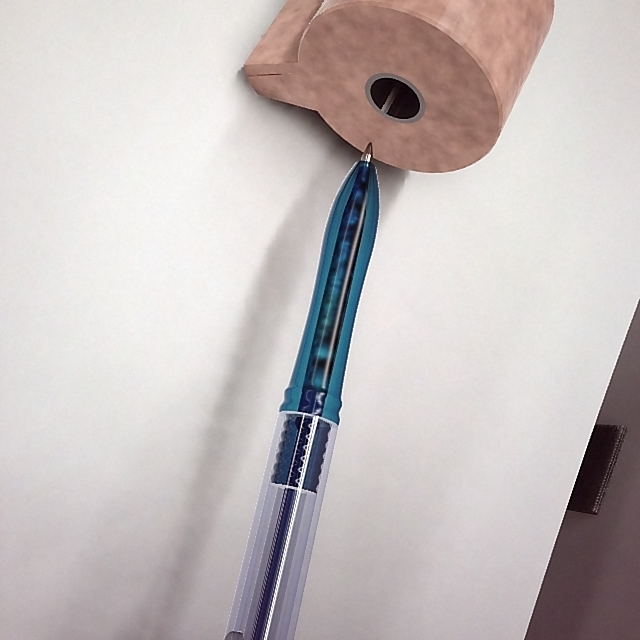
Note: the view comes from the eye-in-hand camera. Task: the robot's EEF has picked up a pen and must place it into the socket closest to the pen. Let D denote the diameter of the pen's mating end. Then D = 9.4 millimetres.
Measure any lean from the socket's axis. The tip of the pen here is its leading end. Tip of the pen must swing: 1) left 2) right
2

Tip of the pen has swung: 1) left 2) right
1
